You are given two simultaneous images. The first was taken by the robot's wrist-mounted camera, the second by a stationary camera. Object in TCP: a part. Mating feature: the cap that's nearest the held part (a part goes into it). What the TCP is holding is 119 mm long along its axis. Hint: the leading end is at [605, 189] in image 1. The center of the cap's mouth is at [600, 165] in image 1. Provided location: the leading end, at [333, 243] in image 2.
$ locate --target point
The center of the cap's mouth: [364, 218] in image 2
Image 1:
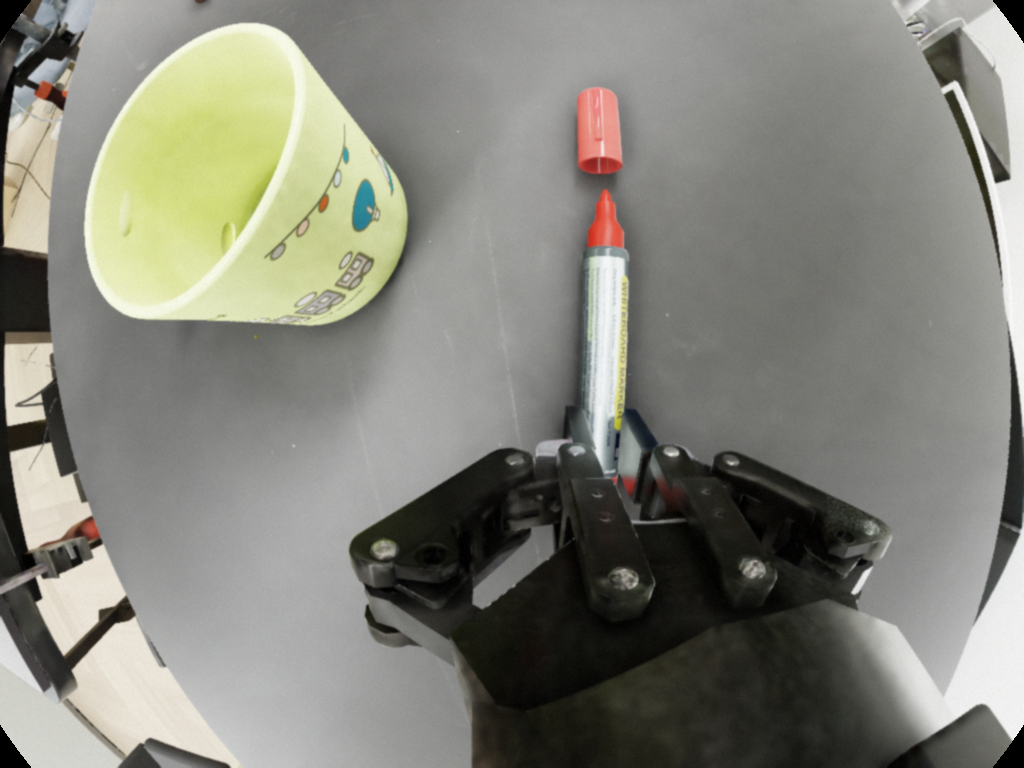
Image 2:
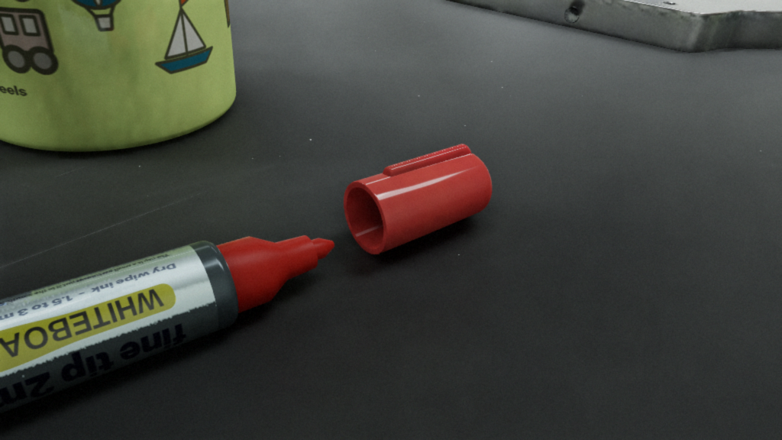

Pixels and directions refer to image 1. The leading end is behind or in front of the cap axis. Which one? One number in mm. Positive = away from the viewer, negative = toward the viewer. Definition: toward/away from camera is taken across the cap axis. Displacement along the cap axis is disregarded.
2.5
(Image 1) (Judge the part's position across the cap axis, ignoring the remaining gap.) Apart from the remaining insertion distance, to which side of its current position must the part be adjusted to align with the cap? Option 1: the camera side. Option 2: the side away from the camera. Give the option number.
1
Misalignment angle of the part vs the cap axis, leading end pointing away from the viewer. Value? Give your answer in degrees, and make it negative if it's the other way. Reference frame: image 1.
1.3
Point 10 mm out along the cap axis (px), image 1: [600, 187]
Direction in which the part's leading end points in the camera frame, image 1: [0.03, -1.00, -0.07]
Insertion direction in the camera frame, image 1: [0.02, -1.00, -0.09]
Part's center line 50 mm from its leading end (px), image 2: [93, 324]
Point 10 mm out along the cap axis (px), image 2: [327, 231]
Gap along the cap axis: 9.7 mm
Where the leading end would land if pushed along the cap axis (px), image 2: [369, 230]
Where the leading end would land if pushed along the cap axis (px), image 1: [604, 168]
